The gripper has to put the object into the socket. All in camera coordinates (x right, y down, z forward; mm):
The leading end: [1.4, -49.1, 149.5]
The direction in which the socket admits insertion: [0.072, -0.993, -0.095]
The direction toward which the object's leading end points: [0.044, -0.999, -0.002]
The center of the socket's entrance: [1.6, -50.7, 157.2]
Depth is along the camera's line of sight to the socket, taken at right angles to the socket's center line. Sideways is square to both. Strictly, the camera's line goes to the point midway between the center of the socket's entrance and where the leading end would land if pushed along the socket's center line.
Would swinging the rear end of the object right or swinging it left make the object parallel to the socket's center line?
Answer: Left
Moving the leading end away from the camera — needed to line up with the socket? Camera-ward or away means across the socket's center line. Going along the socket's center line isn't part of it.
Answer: Yes
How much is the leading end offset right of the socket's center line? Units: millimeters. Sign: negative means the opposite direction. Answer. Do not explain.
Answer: -0.2
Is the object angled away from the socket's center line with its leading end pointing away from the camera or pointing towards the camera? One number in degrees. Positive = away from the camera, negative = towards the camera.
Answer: 5
